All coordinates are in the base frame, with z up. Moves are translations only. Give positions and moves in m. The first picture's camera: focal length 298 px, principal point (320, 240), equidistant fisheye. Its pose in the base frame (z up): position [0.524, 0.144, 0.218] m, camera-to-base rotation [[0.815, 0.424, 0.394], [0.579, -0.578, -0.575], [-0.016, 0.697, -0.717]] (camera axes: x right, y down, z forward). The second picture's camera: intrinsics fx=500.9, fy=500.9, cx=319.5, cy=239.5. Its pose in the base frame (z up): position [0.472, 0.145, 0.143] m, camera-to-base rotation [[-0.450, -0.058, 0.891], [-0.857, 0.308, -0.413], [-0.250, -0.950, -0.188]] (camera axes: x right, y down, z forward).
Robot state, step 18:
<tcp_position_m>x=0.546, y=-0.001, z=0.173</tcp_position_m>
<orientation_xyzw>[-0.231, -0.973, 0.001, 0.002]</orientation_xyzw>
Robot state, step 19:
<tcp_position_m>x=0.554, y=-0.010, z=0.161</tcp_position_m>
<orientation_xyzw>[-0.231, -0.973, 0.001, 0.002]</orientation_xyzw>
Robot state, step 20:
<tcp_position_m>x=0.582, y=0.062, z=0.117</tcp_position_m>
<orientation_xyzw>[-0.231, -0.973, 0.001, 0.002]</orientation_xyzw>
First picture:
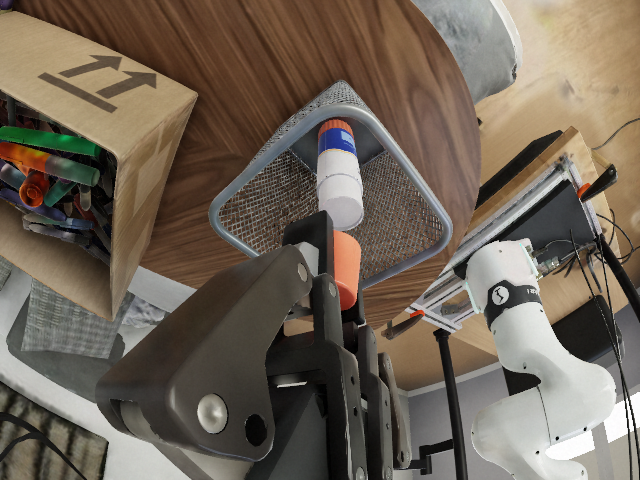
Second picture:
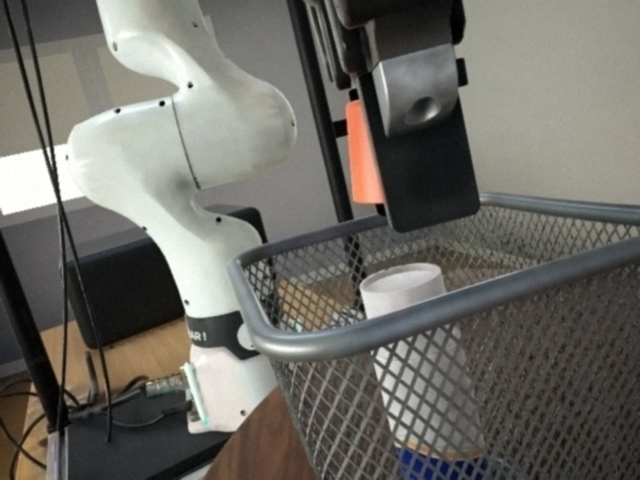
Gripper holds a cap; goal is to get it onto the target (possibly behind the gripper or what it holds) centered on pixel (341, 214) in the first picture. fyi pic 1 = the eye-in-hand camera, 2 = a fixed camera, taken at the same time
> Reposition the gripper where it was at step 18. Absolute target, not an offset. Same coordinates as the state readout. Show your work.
Now at x=0.582, y=0.062, z=0.117
Move by x=-0.036, y=-0.063, z=0.056
x: 0.582 - 0.036 = 0.546
y: 0.062 - 0.063 = -0.001
z: 0.117 + 0.056 = 0.173
Answer: x=0.546, y=-0.001, z=0.173

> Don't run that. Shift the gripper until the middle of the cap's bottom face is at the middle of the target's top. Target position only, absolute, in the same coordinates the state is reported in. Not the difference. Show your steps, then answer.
Now at x=0.582, y=0.062, z=0.117
Move by x=0.002, y=0.005, z=-0.022
x: 0.582 + 0.002 = 0.584
y: 0.062 + 0.005 = 0.067
z: 0.117 - 0.022 = 0.095
Answer: x=0.584, y=0.067, z=0.095

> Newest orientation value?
[-0.231, -0.973, 0.001, 0.002]
